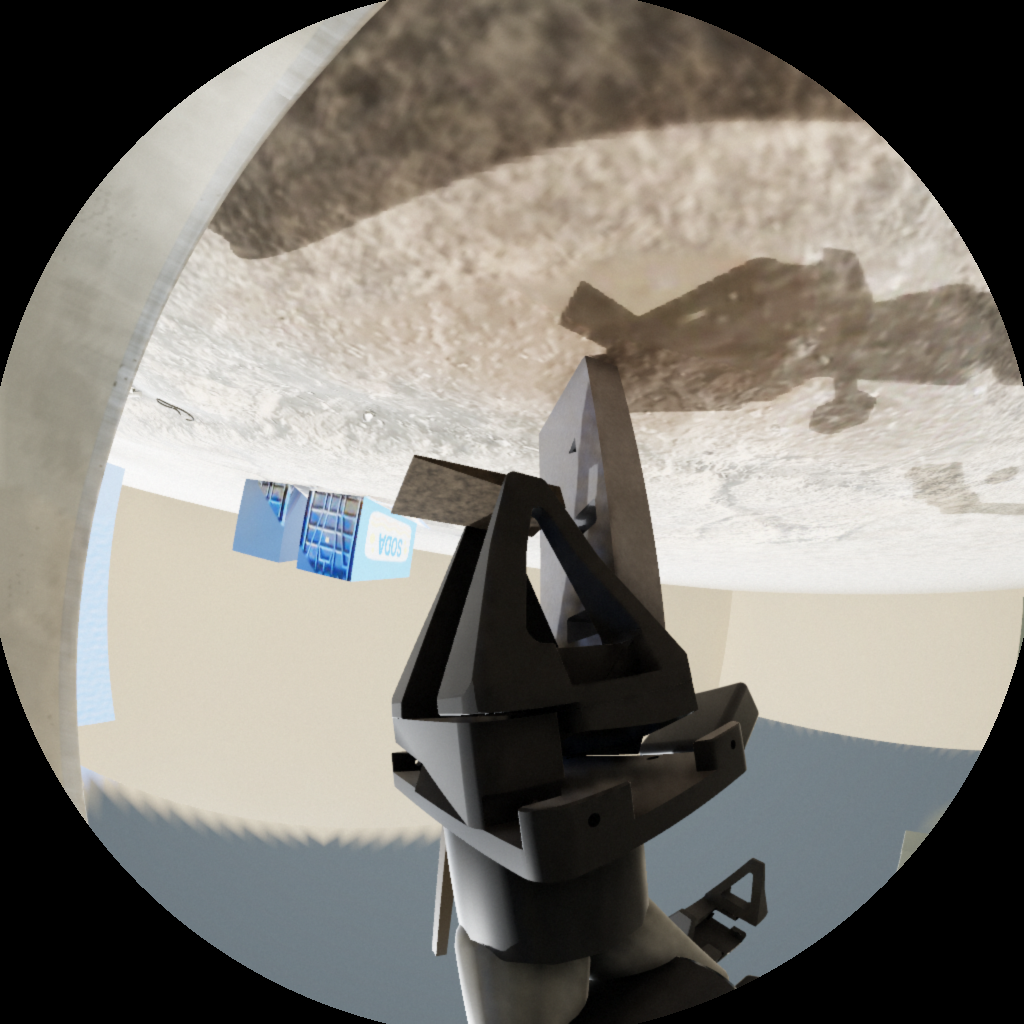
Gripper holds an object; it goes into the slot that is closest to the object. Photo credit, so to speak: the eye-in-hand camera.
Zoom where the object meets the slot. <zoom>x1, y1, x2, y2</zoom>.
<zoom>320, 300, 650, 630</zoom>
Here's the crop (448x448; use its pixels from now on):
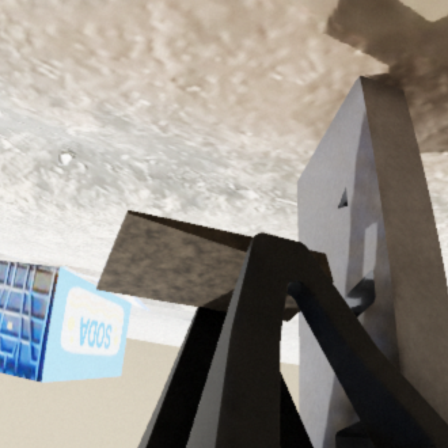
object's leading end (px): (307, 289)
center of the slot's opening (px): (351, 305)
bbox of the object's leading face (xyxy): [284, 253, 334, 322]
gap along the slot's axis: 14.5 mm
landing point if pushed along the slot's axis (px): (352, 297)
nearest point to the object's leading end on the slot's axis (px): (306, 297)

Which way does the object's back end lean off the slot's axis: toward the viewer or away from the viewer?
toward

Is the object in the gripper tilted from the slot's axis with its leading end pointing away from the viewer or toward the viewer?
away

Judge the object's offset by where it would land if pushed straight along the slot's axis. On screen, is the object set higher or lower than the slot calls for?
higher

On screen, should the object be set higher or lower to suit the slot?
lower

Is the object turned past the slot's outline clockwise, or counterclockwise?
counterclockwise

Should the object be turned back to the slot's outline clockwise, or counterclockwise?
clockwise
